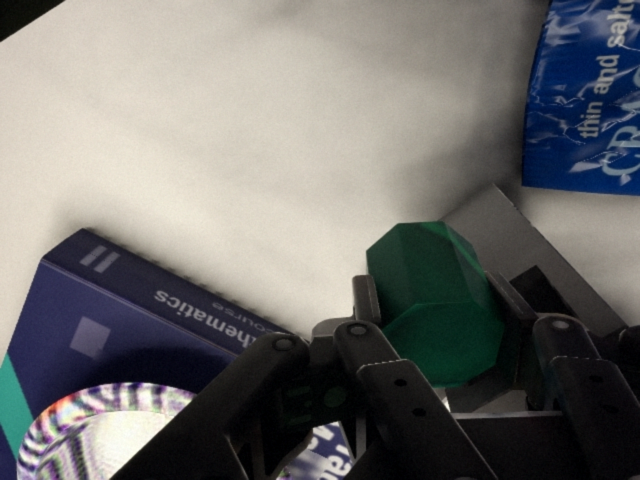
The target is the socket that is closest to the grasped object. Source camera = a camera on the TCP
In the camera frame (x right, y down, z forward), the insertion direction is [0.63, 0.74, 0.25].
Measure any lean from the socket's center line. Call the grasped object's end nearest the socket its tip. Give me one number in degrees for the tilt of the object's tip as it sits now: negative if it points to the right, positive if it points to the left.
-12°
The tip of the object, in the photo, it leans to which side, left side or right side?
right
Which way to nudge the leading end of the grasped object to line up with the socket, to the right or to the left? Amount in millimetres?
13 mm right
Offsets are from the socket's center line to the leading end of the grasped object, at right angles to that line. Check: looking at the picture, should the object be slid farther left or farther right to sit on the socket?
Farther right
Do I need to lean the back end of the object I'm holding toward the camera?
No.
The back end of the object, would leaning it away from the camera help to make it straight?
Yes
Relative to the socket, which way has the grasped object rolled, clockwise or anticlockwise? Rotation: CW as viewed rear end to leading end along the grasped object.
Clockwise
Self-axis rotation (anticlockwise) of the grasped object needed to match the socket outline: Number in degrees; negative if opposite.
+7
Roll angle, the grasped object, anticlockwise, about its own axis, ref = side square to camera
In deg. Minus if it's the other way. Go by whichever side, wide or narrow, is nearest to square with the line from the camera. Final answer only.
-27
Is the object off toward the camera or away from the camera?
toward the camera
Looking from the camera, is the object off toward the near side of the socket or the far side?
Near side
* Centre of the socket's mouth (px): (505, 320)
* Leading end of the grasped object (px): (464, 328)
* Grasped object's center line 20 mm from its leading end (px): (424, 300)
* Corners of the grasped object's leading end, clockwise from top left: (433, 303), (471, 275), (503, 360), (455, 390)
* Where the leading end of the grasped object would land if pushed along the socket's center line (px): (479, 347)
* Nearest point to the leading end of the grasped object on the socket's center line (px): (490, 301)
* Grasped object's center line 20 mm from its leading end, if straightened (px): (430, 286)
